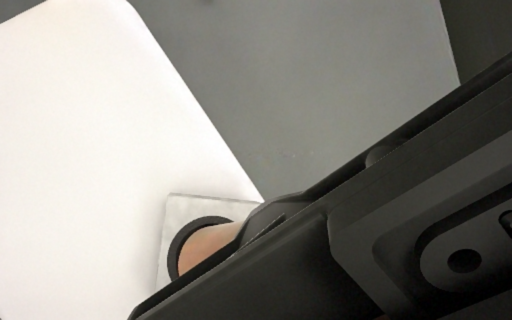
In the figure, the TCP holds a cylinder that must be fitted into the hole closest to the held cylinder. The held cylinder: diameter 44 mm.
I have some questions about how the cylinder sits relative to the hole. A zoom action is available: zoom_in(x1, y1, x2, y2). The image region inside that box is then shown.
zoom_in(140, 200, 260, 320)
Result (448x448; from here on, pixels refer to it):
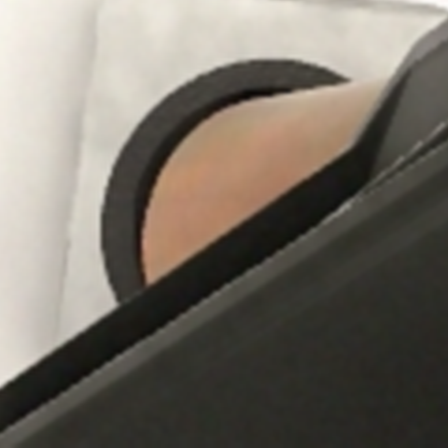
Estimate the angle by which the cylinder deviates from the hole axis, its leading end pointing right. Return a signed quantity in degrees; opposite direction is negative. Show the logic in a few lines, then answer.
Leading end at x=271, y=232
10 mm back along its center line: x=297, y=234
If it were straight, that would be at x=276, y=250
The difference has a component of 24.7 px right
At about 6.46 px/mm, that's 24.7 / 6.46 = 3.8 mm
Its rear end leans asin(3.8 / 10) = 22° that way, so its leading end points left
=> -22
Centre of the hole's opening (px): x=265, y=218
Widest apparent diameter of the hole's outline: 273 px
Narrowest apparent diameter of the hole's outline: 254 px
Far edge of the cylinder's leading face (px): x=312, y=362
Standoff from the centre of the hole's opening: 10.5 mm
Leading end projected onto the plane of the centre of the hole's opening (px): x=266, y=216
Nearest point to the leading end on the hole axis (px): x=270, y=236
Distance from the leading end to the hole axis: 0.5 mm
